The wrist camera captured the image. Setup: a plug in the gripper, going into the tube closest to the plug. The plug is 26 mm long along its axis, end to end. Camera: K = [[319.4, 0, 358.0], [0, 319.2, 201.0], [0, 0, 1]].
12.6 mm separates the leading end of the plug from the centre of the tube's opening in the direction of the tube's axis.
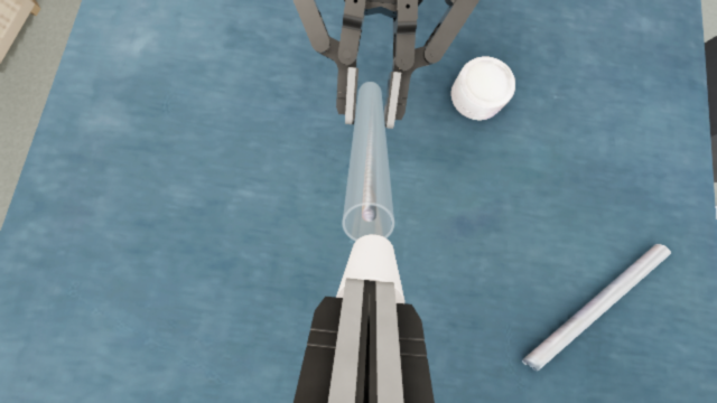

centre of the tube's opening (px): [368, 224]
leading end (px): [373, 249]
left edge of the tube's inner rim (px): [345, 224]
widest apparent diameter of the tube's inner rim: 46 px
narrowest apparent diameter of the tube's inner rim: 37 px
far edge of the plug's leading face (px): [373, 265]
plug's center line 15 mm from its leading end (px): [371, 278]
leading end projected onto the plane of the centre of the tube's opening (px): [372, 228]

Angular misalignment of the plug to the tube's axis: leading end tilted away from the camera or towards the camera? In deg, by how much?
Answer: away, 3°

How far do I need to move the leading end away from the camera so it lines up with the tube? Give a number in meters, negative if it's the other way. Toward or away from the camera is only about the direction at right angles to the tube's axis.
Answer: -0.0021
